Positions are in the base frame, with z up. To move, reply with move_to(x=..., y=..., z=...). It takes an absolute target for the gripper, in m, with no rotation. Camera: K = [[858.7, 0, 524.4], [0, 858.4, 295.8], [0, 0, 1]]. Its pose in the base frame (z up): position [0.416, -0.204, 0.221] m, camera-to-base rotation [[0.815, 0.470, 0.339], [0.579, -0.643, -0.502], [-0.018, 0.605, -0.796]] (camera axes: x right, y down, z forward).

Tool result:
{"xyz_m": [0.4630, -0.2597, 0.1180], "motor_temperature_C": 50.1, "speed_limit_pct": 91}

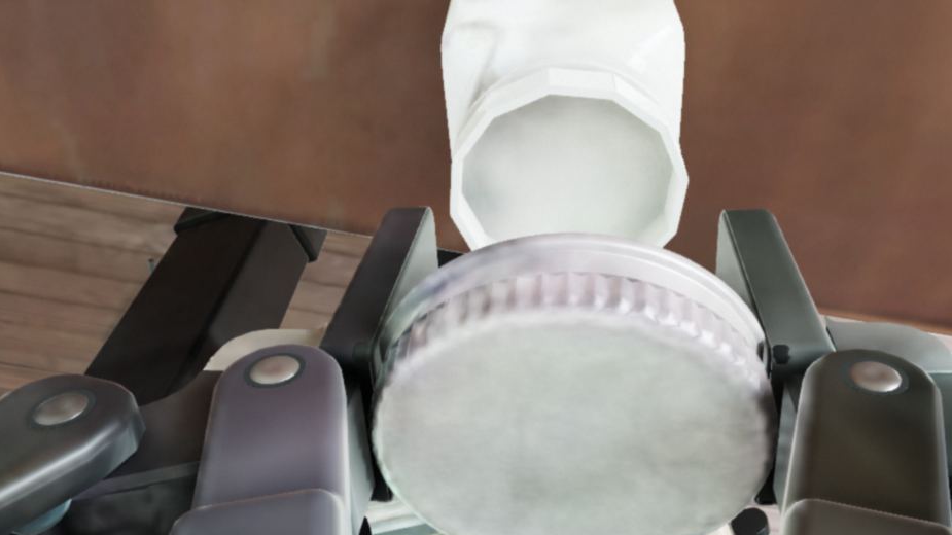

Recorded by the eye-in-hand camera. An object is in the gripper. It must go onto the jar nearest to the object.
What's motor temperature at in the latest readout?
50.1 C
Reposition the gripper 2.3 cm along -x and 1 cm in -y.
move_to(x=0.4400, y=-0.2697, z=0.1180)
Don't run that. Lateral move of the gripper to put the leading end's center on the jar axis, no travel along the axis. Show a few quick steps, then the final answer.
Now at [0.4630, -0.2597, 0.1180]
Move by [0.0027, -0.0026, 0.0000]
x: 0.4630 + 0.0027 = 0.4657
y: -0.2597 - 0.0026 = -0.2623
z: 0.1180 + 0.0000 = 0.1180
So: move_to(x=0.4657, y=-0.2623, z=0.1180)
